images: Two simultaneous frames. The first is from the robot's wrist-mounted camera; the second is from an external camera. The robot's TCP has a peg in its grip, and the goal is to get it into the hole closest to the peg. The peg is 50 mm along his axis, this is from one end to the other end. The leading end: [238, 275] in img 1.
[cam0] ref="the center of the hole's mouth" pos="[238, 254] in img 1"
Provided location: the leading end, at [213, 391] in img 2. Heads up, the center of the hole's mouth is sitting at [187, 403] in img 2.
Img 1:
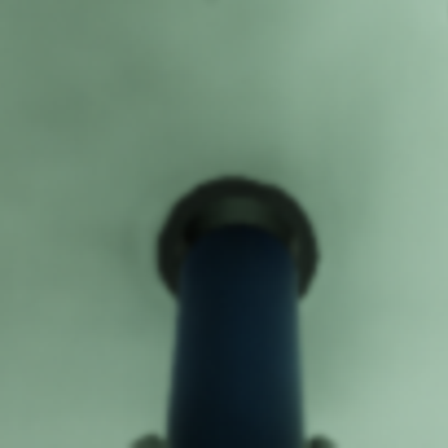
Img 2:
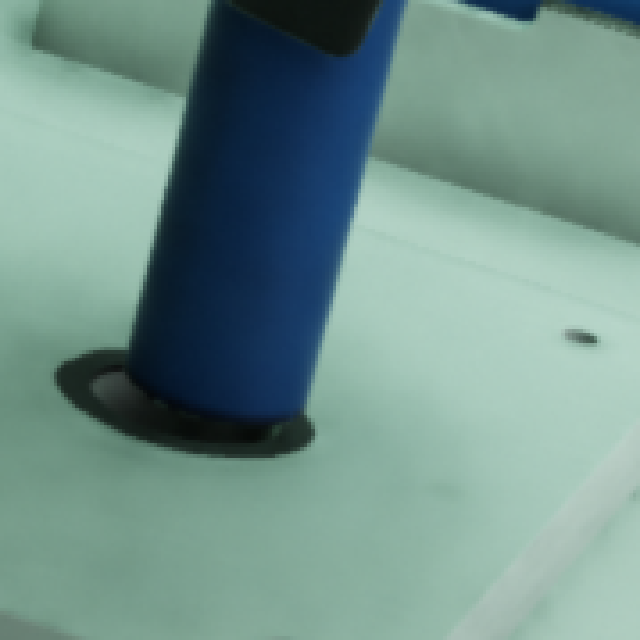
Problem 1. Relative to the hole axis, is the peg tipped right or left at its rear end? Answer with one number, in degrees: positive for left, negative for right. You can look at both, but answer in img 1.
0

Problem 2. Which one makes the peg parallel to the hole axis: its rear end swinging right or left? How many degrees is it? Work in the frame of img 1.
0°

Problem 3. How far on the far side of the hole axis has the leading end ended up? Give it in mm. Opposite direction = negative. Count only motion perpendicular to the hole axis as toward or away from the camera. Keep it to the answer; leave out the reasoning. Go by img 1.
2.0

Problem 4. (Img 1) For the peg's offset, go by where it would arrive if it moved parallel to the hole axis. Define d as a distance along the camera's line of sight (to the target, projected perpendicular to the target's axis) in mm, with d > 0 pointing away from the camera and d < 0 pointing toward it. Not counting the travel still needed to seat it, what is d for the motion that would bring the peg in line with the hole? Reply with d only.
-2.0

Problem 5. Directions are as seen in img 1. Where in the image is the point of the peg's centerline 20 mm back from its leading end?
[236, 374]

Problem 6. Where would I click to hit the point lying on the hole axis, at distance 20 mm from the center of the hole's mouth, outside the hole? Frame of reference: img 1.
[236, 350]

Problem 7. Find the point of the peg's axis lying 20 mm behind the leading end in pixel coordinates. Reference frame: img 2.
[266, 175]

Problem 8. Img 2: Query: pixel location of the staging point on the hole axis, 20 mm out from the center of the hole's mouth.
[239, 187]

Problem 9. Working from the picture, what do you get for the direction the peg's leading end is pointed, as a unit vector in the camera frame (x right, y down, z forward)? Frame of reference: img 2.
[-0.24, 0.91, 0.35]

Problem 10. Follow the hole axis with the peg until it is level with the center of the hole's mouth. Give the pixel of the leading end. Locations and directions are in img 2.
[209, 409]

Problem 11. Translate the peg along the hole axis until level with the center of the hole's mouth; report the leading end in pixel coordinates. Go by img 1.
[238, 267]

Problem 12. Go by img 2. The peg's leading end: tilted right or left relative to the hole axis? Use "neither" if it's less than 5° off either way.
neither
